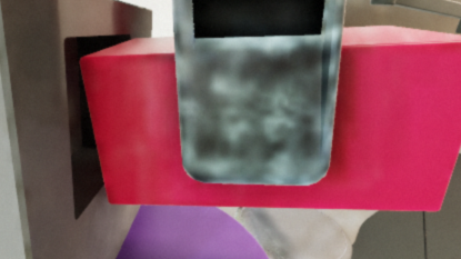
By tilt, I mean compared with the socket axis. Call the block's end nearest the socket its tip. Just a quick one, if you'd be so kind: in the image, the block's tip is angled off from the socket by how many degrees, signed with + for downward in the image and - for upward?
+6.6°
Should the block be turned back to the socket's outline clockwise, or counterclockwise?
clockwise
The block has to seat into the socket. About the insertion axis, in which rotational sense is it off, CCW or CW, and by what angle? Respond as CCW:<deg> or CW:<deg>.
CCW:4.4
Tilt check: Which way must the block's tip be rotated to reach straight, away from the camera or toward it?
The tip must be rotated 3.6° toward the camera.
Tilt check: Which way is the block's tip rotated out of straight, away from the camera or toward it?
The tip is rotated 3.6° away from the camera.
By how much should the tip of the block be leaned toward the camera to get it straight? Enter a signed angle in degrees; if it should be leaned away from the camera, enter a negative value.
3.6°
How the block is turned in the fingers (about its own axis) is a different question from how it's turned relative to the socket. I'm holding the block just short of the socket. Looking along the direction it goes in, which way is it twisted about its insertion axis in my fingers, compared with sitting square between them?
Counterclockwise
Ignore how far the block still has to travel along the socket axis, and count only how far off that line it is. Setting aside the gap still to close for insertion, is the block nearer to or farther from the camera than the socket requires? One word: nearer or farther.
farther
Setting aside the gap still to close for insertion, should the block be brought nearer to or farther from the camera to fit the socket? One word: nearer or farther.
nearer
